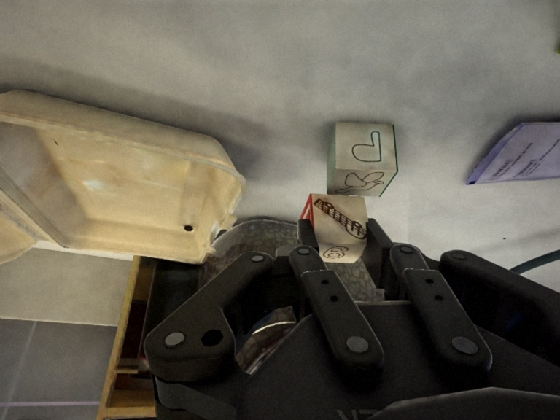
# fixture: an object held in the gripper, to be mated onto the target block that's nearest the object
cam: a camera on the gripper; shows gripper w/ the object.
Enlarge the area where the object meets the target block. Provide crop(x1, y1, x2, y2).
crop(200, 80, 410, 290)
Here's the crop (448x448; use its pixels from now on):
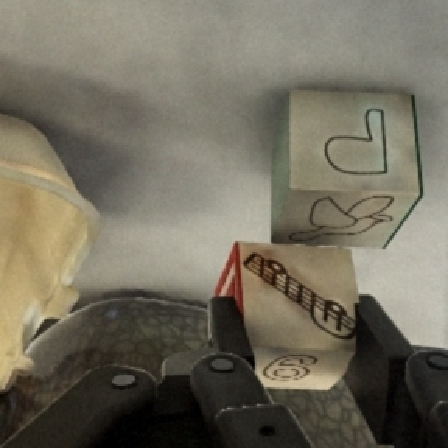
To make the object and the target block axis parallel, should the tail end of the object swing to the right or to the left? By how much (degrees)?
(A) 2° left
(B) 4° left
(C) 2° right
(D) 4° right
B
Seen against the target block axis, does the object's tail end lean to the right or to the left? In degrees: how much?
right, 4°
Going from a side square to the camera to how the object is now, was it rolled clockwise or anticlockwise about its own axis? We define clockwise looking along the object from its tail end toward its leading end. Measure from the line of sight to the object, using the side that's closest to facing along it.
clockwise
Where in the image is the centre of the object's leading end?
(278, 270)
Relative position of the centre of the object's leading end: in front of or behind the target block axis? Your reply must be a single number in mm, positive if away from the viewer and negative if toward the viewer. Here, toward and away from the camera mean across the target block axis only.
15.6
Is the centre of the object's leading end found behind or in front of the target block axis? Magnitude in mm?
behind, 15.6 mm
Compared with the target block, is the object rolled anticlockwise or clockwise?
clockwise
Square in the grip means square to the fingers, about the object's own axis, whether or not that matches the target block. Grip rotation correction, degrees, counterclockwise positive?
+7°
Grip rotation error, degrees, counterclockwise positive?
-7°
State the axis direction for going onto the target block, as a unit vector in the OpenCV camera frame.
[0.05, -0.92, 0.39]
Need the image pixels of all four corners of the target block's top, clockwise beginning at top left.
(288, 188), (424, 194), (385, 250), (269, 244)
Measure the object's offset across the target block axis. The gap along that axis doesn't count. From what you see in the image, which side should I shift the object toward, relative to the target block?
The right
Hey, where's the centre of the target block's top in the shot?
(340, 221)
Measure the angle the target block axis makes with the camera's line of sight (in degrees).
62°
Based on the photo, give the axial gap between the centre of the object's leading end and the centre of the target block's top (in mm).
6.1 mm
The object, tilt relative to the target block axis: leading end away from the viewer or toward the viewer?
away
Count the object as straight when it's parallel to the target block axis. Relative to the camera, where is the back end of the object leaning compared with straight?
Toward the camera
